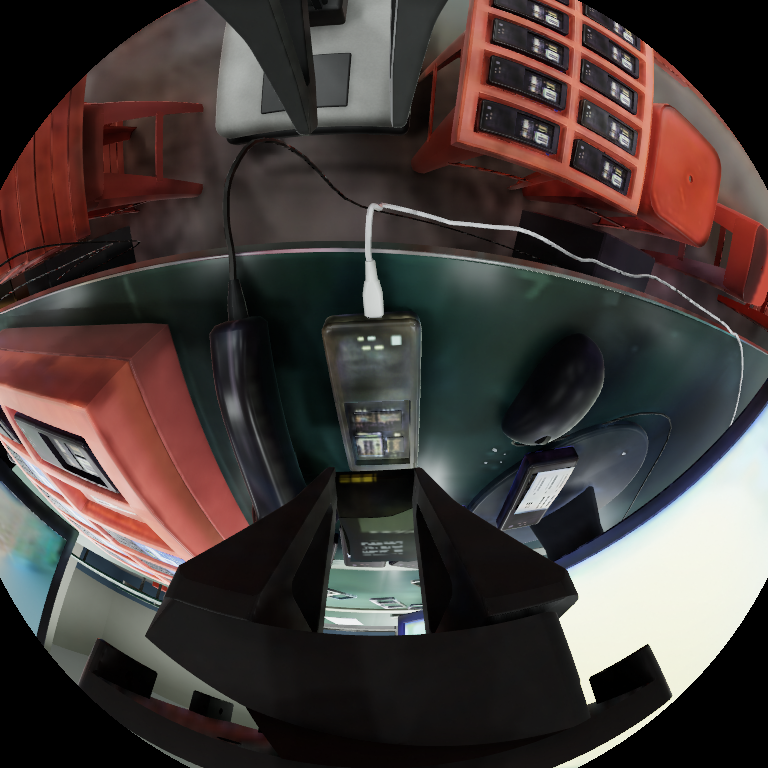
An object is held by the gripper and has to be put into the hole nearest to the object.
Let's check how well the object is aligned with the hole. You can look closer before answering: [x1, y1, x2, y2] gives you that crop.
[280, 280, 600, 600]
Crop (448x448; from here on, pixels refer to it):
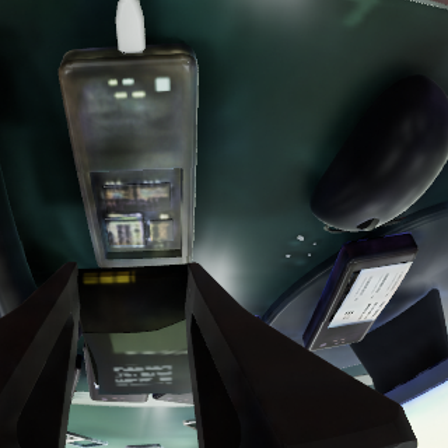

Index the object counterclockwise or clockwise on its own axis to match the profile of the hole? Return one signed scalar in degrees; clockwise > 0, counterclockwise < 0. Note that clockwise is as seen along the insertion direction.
0.4

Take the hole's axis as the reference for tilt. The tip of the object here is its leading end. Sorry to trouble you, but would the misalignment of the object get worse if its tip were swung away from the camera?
Yes

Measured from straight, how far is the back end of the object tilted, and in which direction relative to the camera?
14.3°, toward the camera

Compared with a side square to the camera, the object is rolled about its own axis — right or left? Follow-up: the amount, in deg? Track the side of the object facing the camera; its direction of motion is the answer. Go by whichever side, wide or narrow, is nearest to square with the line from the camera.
4.7° left

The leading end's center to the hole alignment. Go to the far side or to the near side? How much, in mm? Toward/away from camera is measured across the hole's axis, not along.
9.7 mm to the far side

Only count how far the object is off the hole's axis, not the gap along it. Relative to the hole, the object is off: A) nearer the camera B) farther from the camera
A

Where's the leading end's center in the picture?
[137, 327]

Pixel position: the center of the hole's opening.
[140, 219]

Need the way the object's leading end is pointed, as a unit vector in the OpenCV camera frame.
[-0.01, -0.38, 0.92]

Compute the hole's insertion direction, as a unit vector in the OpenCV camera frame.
[-0.01, -0.60, 0.80]

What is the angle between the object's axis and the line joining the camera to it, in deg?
47.7

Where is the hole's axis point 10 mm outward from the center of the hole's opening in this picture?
[140, 237]

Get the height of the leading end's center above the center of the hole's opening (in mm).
57.2

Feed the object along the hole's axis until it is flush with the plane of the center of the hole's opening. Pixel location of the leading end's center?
[138, 203]

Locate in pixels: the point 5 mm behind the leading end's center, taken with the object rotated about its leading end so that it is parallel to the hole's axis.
[137, 340]
